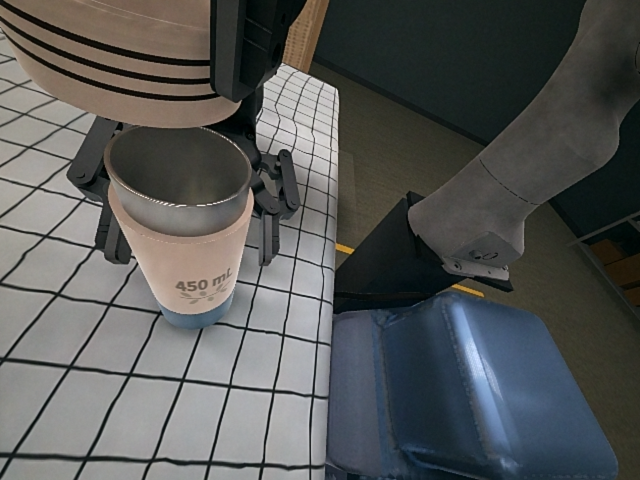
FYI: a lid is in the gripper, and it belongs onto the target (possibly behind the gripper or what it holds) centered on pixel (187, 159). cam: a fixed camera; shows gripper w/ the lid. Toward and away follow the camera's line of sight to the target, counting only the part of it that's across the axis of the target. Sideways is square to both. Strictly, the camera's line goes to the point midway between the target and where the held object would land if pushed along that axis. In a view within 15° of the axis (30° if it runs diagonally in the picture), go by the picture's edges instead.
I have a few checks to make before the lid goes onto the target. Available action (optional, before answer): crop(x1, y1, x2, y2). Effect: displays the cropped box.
crop(0, 0, 340, 340)
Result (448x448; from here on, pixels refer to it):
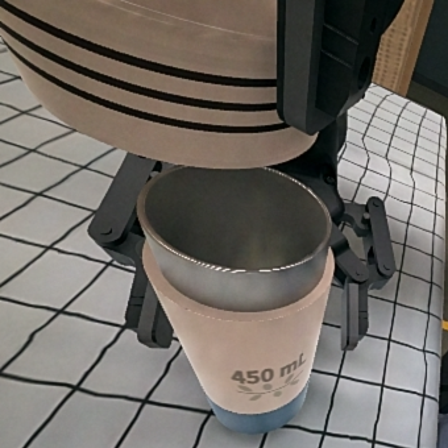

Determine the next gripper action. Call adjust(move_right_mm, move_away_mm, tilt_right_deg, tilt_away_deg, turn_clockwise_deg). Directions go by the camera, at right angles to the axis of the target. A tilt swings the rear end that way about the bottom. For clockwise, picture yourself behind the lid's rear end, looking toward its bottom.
adjust(8.7, -14.9, 1, 2, 0)

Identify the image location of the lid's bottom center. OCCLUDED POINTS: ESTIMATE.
(197, 93)

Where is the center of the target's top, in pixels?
(246, 209)

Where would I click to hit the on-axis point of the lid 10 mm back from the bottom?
(188, 49)

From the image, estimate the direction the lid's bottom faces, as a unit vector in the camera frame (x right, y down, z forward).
[-0.36, 0.52, 0.78]
